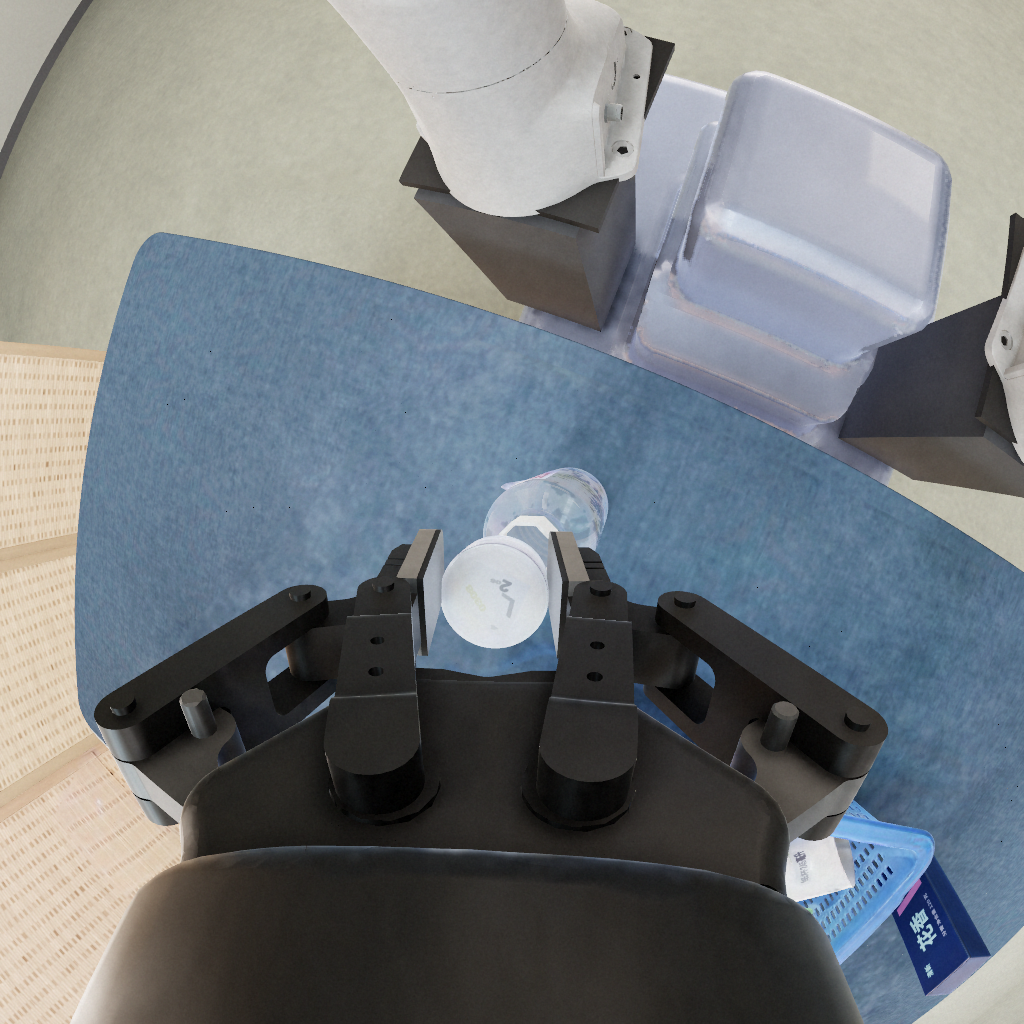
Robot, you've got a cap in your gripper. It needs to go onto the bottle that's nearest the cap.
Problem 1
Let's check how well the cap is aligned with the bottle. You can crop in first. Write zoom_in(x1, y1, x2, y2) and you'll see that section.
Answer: zoom_in(410, 460, 610, 660)
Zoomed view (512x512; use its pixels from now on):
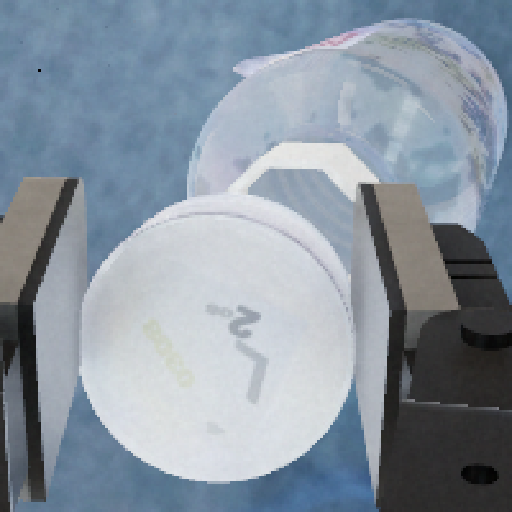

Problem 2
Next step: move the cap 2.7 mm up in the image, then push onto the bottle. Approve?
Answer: Not yet. Swing the cap's tail end 9 degrees left and 4 degrees down in the image, pivoting on its leading end. Then make that move, and slide it straight on.

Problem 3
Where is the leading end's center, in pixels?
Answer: [229, 315]

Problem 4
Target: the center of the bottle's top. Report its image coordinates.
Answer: [290, 239]

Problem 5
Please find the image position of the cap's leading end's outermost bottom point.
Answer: [229, 434]

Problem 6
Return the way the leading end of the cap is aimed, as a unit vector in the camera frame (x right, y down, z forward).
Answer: [0.07, -0.06, 1.00]

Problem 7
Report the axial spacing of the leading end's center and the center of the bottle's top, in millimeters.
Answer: 36.9 mm

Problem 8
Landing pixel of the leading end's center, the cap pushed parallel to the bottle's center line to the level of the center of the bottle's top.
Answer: [286, 256]

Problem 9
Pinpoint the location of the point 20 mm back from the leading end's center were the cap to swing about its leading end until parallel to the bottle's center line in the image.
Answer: [188, 358]

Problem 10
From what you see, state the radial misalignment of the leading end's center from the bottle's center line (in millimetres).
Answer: 2.8 mm
